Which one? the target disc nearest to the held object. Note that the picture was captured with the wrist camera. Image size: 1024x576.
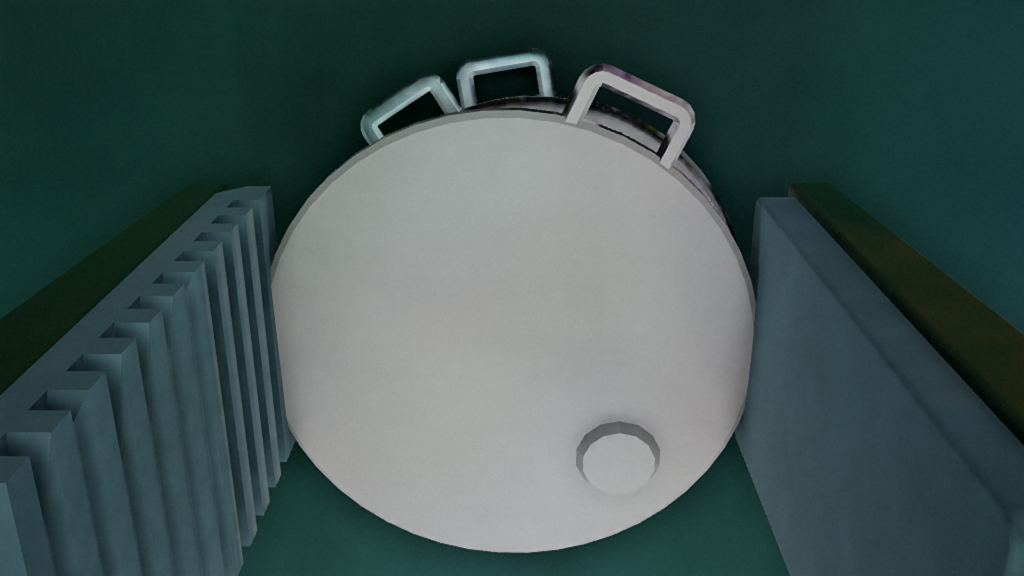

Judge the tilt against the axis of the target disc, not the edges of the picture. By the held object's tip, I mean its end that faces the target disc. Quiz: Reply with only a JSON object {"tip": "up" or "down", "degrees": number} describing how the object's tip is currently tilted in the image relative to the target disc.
{"tip": "up", "degrees": 11}
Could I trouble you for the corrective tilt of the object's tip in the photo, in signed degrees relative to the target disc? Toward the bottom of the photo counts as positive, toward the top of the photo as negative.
+11°
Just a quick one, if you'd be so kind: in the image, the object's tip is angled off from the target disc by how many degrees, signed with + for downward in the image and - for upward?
-11°
